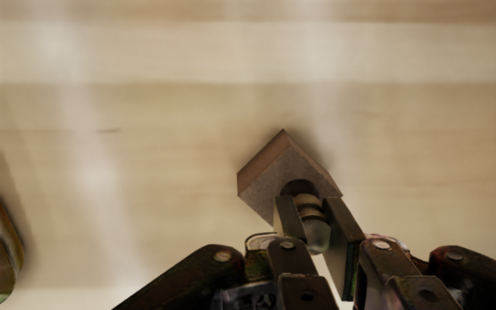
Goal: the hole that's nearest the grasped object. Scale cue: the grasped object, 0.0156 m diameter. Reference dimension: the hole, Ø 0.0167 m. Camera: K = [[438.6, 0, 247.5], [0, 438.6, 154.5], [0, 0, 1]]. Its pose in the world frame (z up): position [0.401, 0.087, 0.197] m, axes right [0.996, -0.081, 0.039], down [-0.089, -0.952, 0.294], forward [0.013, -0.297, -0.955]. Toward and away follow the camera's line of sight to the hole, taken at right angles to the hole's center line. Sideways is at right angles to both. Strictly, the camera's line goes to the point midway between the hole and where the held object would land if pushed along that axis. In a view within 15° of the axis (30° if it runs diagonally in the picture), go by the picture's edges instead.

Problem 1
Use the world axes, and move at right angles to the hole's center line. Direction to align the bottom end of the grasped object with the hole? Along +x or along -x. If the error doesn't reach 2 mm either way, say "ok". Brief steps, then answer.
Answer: Move right ≈ 0.4 mm, along [0.96, 0.29, 0.00]
Move to the far side ≈ -2.0 mm, along [0.29, -0.96, 0.00]
x: 0.4 × 0.96 + -2.0 × 0.29 = -0.2 mm
So: ok

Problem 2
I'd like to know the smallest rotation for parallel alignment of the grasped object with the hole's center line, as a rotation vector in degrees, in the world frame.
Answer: [-2, 0, 0]

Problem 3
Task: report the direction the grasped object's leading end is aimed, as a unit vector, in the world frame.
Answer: [0.01, 0.03, -1.00]

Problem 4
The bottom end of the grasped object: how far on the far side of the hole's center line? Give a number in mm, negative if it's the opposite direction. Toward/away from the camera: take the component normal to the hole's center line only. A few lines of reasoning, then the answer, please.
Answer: Leading end at (302, 209), hole at (299, 197)
Gap along the axis ≈ 7.6 mm
Pushed straight in, it lands at (299, 202)
Its miss has a component of 4.5 px to the far side
Scale that way ≈ 2.2 px/mm
Offset = 4.5 / 2.2 = 2.0 mm
So: +2.0

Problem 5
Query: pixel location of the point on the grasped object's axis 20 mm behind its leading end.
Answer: (311, 234)

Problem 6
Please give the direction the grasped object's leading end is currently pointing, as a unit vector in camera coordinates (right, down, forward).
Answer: [-0.03, -0.32, 0.95]

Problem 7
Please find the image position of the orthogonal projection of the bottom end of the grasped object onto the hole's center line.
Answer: (302, 205)

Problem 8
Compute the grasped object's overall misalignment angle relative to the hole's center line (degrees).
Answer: 2 deg
